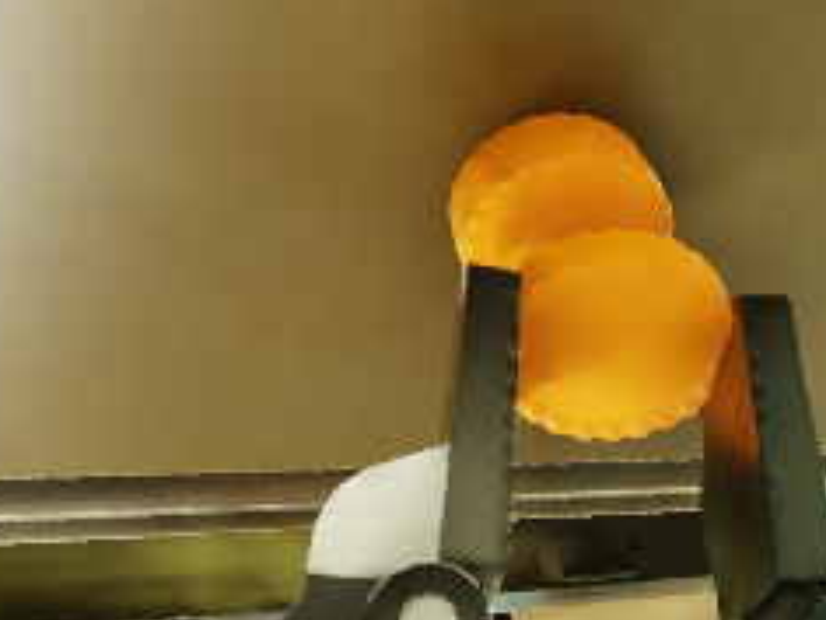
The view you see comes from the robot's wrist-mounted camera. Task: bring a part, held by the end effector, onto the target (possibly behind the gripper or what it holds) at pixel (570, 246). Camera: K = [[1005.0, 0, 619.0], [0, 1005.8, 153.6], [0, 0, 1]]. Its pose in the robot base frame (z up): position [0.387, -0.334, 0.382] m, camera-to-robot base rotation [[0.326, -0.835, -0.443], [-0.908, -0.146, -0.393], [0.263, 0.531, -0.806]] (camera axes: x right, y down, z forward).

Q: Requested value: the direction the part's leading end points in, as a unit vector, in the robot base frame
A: [0.05, -0.17, -0.98]

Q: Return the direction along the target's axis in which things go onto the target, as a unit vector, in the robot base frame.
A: [0.00, 0.00, -1.00]

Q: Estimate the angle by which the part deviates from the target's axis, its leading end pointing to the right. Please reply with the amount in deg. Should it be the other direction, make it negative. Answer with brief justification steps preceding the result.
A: Leading end at (610, 321)
10 mm back along its center line: (617, 375)
If it were straight, that would be at (630, 374)
The difference has a component of 13.3 px to the left
At about 7.9 px/mm, that's 13.3 / 7.9 = 1.7 mm
Its back end leans asin(1.7 / 10) = 10° that way, so its leading end points to the right
Answer: 10

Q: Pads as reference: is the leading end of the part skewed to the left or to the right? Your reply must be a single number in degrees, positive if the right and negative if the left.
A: 0
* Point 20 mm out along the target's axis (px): (604, 338)
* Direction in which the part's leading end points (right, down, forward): [-0.09, -0.54, 0.84]
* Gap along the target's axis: 16.4 mm
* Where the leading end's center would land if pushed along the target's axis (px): (582, 248)
